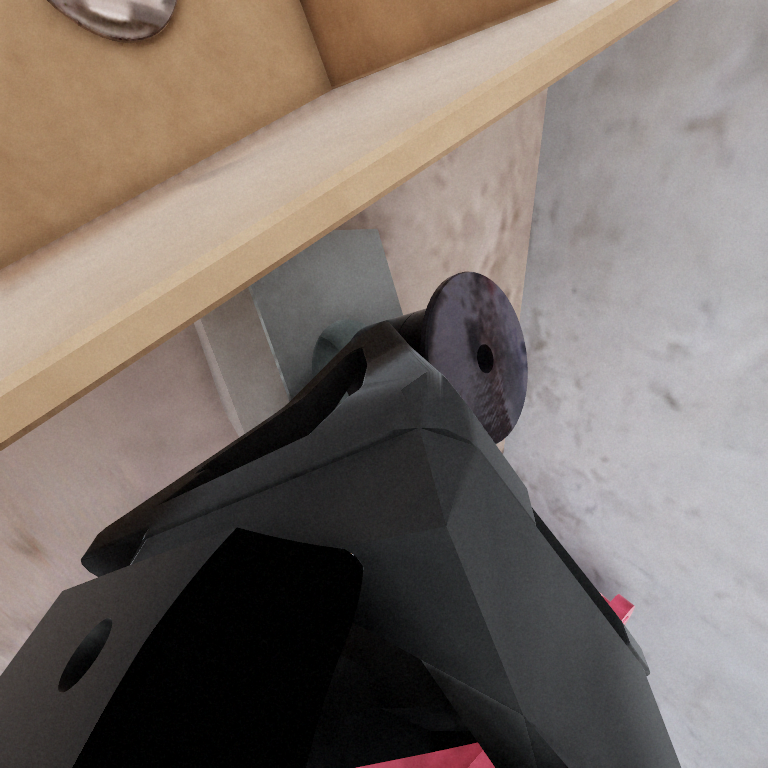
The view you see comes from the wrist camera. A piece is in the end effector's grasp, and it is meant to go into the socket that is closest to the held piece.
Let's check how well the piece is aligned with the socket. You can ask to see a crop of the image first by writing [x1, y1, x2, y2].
[240, 190, 550, 500]
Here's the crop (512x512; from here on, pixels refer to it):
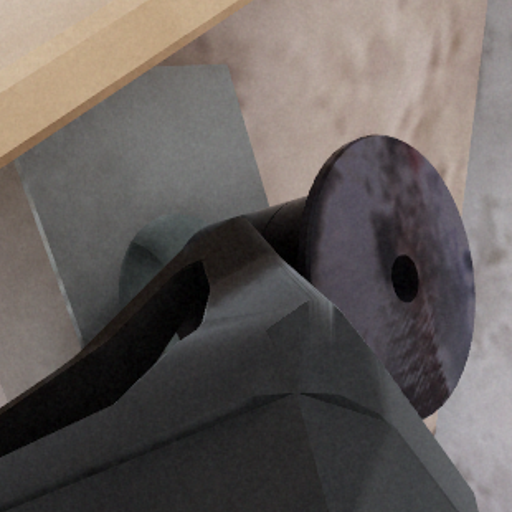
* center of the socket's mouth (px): (191, 298)
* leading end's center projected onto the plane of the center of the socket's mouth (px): (211, 306)
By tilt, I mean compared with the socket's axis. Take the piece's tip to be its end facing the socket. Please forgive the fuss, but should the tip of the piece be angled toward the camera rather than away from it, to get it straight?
Yes
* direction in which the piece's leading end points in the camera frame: [-0.66, 0.07, 0.74]
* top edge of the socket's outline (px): (174, 213)
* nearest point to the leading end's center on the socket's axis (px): (211, 294)
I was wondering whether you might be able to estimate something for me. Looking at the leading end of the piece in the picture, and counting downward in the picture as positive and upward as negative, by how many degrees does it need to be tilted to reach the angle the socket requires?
+2°
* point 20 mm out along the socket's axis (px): (257, 284)
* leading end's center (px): (232, 302)
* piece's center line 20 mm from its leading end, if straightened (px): (303, 289)
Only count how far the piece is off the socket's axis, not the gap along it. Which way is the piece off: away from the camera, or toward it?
away
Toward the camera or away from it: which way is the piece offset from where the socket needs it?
Away
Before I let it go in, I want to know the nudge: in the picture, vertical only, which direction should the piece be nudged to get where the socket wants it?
Up
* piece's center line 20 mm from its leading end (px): (299, 293)
